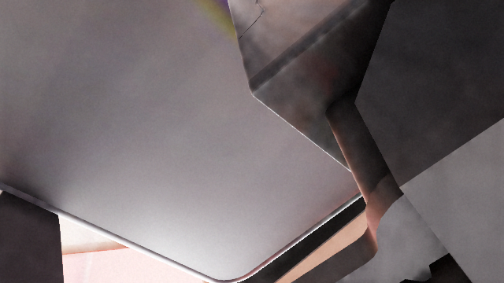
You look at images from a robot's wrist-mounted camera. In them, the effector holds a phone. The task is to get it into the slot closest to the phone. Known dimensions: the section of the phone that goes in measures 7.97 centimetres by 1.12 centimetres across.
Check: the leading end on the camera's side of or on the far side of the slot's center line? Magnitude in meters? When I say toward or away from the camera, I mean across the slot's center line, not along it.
0.0001 m to the far side
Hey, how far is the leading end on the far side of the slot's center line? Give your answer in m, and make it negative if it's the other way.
0.0001
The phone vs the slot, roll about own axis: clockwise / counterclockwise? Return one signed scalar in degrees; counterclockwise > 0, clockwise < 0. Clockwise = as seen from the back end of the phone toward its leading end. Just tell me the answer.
-3
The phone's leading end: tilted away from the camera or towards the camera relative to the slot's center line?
Towards
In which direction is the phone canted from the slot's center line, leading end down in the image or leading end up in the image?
Down
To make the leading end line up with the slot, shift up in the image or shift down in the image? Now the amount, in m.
0.0000 m
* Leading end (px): (314, 218)
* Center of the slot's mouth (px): (323, 222)
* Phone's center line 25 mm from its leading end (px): (266, 187)
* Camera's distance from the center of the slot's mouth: 19.9 cm
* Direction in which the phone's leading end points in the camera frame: [0.65, 0.45, 0.61]
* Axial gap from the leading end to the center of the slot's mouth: 0.0046 m
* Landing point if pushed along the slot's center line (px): (322, 222)
